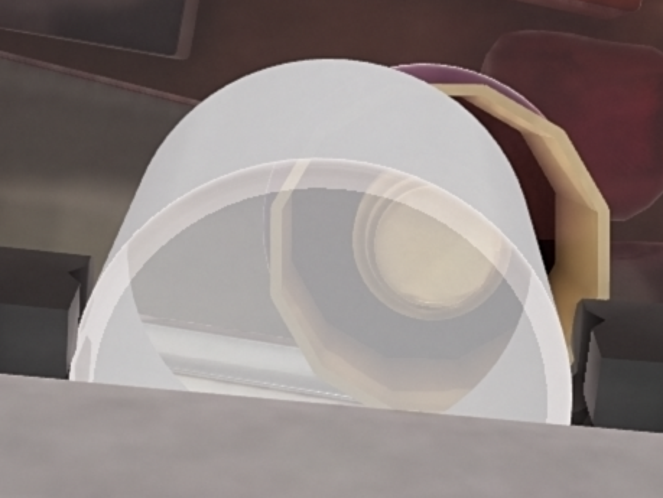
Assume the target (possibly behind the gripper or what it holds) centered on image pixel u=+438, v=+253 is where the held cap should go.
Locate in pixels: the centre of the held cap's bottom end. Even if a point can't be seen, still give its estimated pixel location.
[329, 256]
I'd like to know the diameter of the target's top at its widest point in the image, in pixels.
349
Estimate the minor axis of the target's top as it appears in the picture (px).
340
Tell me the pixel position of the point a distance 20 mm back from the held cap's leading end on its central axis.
[327, 313]
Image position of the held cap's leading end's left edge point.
[127, 255]
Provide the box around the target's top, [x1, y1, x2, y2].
[268, 82, 610, 424]
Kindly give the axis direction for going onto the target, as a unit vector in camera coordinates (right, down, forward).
[0.04, 0.02, 1.00]
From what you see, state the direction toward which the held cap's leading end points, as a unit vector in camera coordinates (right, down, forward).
[0.04, -0.21, 0.98]
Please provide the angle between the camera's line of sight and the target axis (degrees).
6
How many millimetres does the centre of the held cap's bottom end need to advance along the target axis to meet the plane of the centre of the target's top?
Unclear from nearly end-on: about 1 to 24 mm. A look from the side would help.
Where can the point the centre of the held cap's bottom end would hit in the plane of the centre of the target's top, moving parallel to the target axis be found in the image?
[329, 251]
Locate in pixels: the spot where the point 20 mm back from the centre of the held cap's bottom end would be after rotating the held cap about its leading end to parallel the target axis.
[327, 273]
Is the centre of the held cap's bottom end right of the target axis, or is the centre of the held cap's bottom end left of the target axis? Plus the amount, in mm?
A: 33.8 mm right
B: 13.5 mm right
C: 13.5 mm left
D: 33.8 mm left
C
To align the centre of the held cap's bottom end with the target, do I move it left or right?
right
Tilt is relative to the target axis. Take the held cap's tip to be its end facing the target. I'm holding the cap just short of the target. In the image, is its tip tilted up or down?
Up
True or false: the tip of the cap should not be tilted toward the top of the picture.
True
